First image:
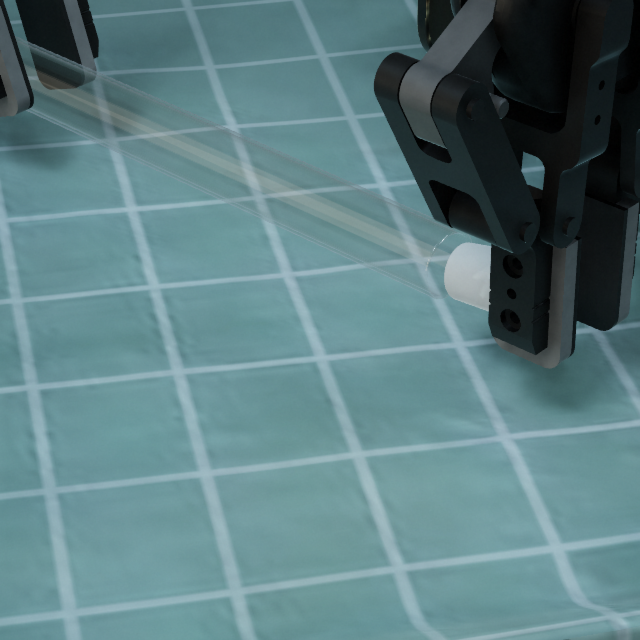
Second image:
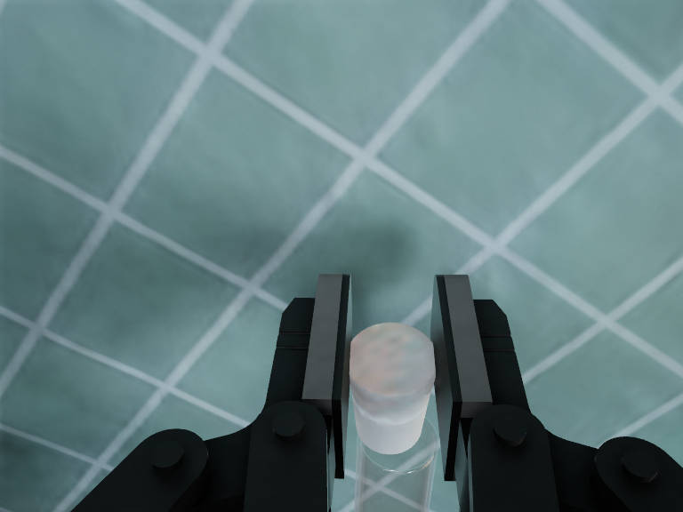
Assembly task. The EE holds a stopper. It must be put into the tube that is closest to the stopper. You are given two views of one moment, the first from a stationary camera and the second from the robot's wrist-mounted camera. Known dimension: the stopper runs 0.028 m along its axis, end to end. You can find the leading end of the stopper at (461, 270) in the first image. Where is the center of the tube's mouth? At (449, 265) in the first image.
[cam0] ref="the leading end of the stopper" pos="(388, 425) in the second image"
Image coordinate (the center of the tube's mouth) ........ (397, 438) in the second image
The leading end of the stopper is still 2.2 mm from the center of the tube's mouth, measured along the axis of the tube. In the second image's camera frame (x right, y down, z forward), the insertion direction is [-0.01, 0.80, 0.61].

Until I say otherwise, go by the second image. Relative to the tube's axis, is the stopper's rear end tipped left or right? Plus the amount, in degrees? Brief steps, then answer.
Leading end at (388, 425)
20 mm back along its center line: (391, 378)
If it were straight, that would be at (393, 368)
The difference has a component of 1.4 px left
At about 4.49 px/mm, that's 1.4 / 4.49 = 0.3 mm
Its rear end leans asin(0.3 / 20) = 1° that way, so its leading end points right
Answer: 1° left

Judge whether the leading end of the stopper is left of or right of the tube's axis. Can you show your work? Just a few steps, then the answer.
Leading end at (388, 425), tube at (397, 438)
Gap along the axis ≈ 2.2 mm
Pushed straight in, it lands at (388, 431)
Its miss has a component of 10.1 px left
Scale that way ≈ 4.12 px/mm
Offset = 10.1 / 4.12 = 2.5 mm
Answer: Left

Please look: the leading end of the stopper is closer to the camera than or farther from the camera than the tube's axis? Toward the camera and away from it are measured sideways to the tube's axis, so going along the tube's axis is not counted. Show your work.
The second image: leading end at (388, 425), tube at (397, 438)
The first image: leading end at (461, 270), tube at (449, 265)
Let g be the gap along the axis, d the offset away from the second image's camera, and s the offset to the right in the second image
s ≈ -2.4 mm
In the second image it looks 2.6 mm out along the axis: 0.62 g + 0.79 d + 0.01 s = 2.6
In the first image it looks 0.1 mm across the axis (down is positive): 0.85 d + 0.53 s = 0.1
Solving: g = 2.2 mm, d = 1.6 mm
Answer: Farther

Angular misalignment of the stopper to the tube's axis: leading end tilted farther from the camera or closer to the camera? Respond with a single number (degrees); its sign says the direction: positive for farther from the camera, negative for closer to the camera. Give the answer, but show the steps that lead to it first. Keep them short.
If it were straight, the stopper would be seen about 39° from end-on
It's seen about 31° from end-on
Its rear end leans 39 - 31 = 8° closer to the camera, so its leading end points farther from the camera
Answer: 8
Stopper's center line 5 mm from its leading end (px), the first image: (475, 274)
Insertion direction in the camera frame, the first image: [-0.73, -0.35, 0.58]
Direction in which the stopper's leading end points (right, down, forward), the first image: [-0.74, -0.22, 0.63]
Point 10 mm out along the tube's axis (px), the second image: (400, 410)
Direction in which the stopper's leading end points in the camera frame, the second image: [0.02, 0.70, 0.71]
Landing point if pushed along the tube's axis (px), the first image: (455, 267)

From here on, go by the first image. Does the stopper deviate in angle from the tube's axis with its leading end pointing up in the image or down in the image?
Down

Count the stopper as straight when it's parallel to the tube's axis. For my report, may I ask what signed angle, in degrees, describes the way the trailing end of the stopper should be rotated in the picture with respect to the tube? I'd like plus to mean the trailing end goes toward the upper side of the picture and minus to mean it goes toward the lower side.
-7°
